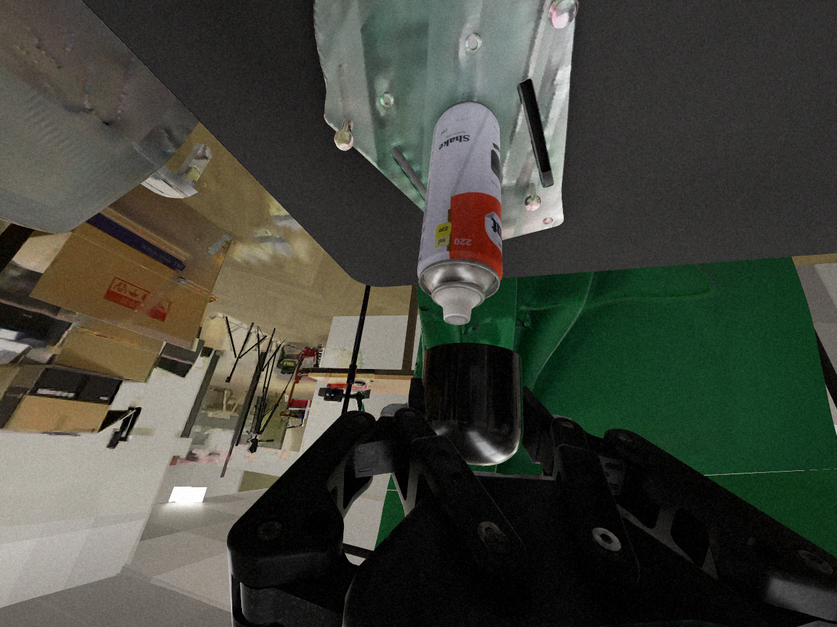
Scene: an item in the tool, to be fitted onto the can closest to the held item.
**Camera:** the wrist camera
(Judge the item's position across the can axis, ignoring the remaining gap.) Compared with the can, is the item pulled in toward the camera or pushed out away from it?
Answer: Pushed out
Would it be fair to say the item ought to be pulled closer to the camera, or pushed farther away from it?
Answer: pulled
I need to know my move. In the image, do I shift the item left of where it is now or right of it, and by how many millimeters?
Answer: Left of it, 9.1 mm
